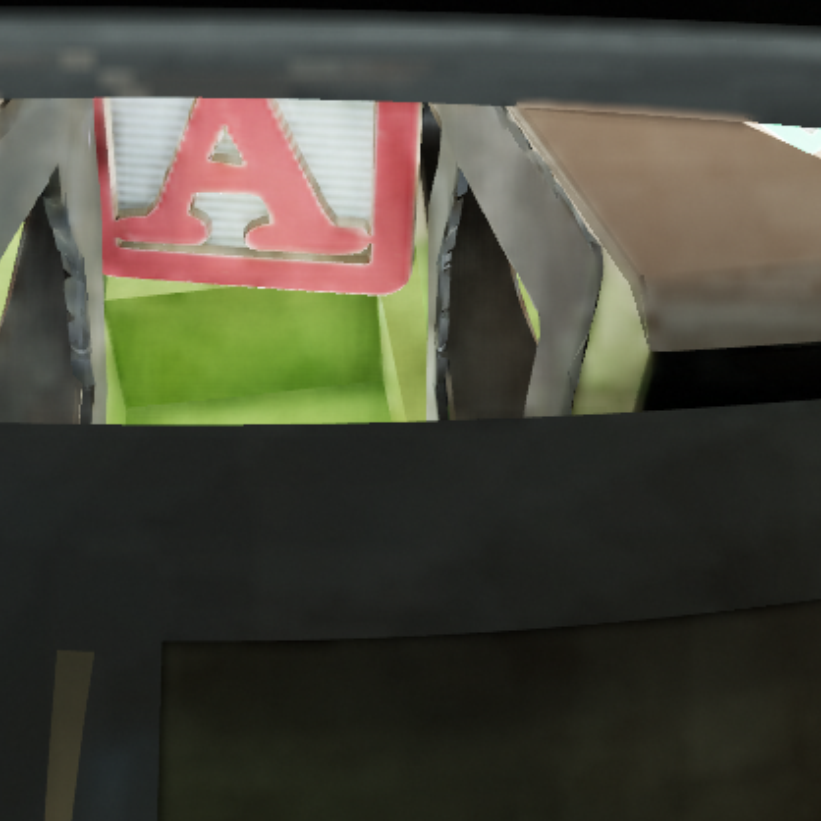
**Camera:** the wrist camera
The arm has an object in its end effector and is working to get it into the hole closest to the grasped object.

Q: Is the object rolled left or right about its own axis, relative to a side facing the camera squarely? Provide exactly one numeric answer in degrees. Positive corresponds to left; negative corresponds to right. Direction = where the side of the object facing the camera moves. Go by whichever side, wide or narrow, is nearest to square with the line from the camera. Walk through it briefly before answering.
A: Across its leading end, its midline runs from (126, 191) to (412, 208)
Square to the camera, that would run from (123, 202) to (411, 197)
So it's rolled about 8° left
Answer: 8
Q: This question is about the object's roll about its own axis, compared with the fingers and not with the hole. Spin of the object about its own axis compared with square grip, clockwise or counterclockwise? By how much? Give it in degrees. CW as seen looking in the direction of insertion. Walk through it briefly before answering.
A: Across its leading end, its midline runs from (126, 191) to (412, 208)
Square in the fingers, that would run from (123, 202) to (411, 197)
So it's rolled about 8° clockwise
Answer: clockwise, 8°
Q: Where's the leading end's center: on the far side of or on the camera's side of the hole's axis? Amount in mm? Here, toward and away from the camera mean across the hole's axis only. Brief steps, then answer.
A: Leading end at (267, 200), hole at (241, 376)
Gap along the axis ≈ 23.9 mm
Pushed straight in, it lands at (290, 382)
Its miss has a component of 13.1 px towards the camera
Scale that way ≈ 5.73 px/mm
Offset = 13.1 / 5.73 = 2.3 mm
Answer: camera's side, 2.3 mm
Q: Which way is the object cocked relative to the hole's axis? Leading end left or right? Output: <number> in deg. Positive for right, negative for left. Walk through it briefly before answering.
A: Leading end at (267, 200)
10 mm back along its center line: (266, 111)
If it were straight, that would be at (256, 111)
The difference has a component of 9.5 px right
At about 10.46 px/mm, that's 9.5 / 10.46 = 0.9 mm
Its rear end leans asin(0.9 / 10) = 5° that way, so its leading end points left
Answer: -5
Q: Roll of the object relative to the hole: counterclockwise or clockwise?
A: clockwise
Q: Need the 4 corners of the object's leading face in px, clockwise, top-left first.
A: (158, 121), (417, 135), (406, 299), (87, 277)
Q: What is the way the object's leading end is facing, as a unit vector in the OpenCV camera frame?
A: [-0.01, 0.87, 0.49]
